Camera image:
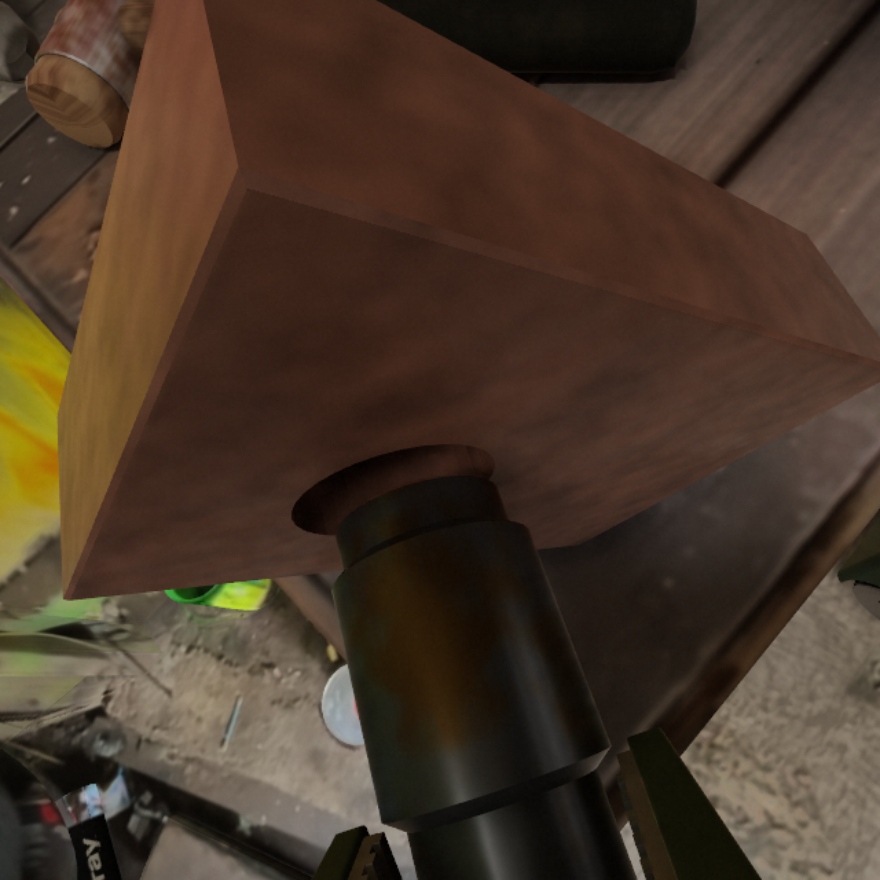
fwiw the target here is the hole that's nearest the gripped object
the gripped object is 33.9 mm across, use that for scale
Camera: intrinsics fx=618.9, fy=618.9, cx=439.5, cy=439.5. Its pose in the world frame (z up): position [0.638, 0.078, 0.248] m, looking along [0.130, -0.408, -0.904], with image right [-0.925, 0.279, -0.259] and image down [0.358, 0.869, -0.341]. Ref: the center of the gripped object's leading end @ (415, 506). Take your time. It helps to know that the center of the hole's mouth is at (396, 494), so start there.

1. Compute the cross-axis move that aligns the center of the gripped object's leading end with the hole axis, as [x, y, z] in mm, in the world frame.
[3.0, 0.0, -1.1]
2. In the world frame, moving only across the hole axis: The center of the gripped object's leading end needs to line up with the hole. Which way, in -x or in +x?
+x
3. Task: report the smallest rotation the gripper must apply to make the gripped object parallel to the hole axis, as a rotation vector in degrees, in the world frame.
[-2, 0, -1]
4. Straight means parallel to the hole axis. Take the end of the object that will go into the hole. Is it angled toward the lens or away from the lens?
Away from the lens
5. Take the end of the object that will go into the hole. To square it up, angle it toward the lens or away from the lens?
Toward the lens
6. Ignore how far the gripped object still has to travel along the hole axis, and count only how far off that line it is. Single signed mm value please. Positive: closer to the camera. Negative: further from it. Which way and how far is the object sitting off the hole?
1.7
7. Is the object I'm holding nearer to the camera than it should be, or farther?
It's nearer than it should be.
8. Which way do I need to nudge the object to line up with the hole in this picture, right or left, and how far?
Left, 2.7 mm
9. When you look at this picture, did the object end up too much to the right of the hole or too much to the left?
right
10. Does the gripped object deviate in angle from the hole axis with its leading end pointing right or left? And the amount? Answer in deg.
0°
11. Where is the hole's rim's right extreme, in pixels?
(495, 466)
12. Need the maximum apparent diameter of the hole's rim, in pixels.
209 px
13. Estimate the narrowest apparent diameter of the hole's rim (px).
74 px
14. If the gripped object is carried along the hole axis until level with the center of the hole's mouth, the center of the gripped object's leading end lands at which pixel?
(409, 487)
